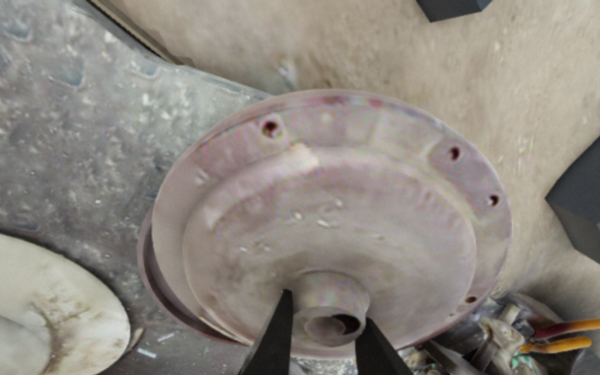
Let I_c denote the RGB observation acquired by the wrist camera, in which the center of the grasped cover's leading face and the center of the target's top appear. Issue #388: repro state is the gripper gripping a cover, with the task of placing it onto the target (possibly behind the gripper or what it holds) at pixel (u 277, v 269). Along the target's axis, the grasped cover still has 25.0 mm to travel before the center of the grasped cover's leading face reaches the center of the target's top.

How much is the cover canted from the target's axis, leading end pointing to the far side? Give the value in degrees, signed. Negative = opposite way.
-3
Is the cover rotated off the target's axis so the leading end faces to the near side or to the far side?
near side
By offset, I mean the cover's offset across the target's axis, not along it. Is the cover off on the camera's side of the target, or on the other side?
the camera's side
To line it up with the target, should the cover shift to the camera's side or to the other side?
the other side
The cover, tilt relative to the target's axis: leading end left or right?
right
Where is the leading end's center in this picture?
(322, 253)
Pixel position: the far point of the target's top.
(293, 344)
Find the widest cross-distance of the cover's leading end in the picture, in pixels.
328 px
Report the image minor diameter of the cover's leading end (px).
247 px
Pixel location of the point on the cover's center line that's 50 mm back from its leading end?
(324, 328)
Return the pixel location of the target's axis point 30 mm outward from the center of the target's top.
(279, 301)
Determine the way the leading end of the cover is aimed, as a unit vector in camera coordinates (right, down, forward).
[0.05, -0.54, 0.84]
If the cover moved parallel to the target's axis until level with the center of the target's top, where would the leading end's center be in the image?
(315, 231)
